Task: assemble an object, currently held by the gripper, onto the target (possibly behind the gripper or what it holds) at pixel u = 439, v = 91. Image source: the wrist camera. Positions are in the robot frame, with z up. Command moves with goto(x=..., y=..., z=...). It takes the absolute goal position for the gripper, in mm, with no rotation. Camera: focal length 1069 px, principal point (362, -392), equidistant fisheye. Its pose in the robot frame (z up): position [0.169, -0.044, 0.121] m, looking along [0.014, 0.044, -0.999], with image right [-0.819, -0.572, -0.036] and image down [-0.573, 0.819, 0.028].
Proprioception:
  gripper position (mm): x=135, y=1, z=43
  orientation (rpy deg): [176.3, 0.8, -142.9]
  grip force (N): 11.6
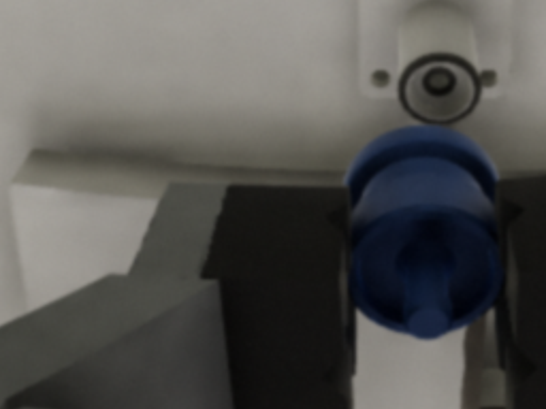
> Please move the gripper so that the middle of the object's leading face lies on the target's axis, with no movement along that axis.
goto(x=137, y=-5, z=43)

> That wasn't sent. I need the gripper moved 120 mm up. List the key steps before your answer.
Now at x=135, y=1, z=43
Move by x=0, y=0, z=120
x: 135 + 0 = 135
y: 1 + 0 = 1
z: 43 + 120 = 163
So: goto(x=135, y=1, z=163)

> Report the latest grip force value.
11.6 N
